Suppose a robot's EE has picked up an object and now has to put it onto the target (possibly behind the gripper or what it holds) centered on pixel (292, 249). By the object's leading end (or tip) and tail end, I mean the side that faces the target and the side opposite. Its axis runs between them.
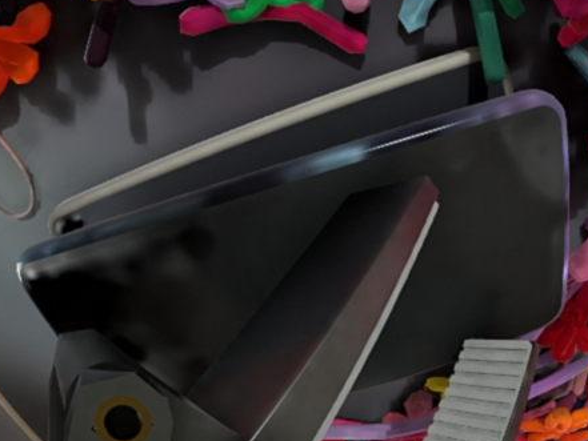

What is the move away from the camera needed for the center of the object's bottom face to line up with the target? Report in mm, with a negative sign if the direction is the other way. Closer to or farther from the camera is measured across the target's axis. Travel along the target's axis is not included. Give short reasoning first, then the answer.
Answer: Leading end at (296, 296), target at (292, 249)
Gap along the axis ≈ 16.4 mm
Pushed straight on, it lands at (296, 265)
Its miss has a component of 15.5 px farther from the camera
Scale that way ≈ 2.59 px/mm
Offset = 15.5 / 2.59 = 6.0 mm
Answer: -6.0
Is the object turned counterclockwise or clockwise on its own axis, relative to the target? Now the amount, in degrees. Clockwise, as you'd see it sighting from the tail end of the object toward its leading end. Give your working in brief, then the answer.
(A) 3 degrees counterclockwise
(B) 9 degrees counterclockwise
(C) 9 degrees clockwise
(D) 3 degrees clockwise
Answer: Across its leading end, its midline runs from (79, 342) to (557, 210)
Matched to the target, that would run from (85, 349) to (556, 200)
So it's rolled about 3° clockwise
Answer: D
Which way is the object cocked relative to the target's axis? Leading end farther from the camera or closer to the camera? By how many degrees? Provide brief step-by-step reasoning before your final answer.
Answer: Leading end at (296, 296)
10 mm back along its center line: (297, 318)
If it were straight, that would be at (297, 318)
The difference has a component of 0.1 px farther from the camera
At about 2.7 px/mm, that's 0.1 / 2.7 = 0.0 mm
Its tail end leans asin(0.0 / 10) = 0° that way
Answer: 0 degrees
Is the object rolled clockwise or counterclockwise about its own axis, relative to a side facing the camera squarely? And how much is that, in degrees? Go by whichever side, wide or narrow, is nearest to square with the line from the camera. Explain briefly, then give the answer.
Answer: Across its leading end, its midline runs from (79, 342) to (557, 210)
Square to the camera, that would run from (47, 282) to (546, 279)
So it's rolled about 19° counterclockwise
Answer: 19 degrees counterclockwise
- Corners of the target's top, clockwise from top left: (37, 217), (504, 41), (538, 260), (151, 379)
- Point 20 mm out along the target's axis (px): (292, 287)
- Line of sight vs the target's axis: 32 degrees
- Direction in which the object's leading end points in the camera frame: [-0.07, -0.36, 0.93]
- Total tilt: 0 degrees
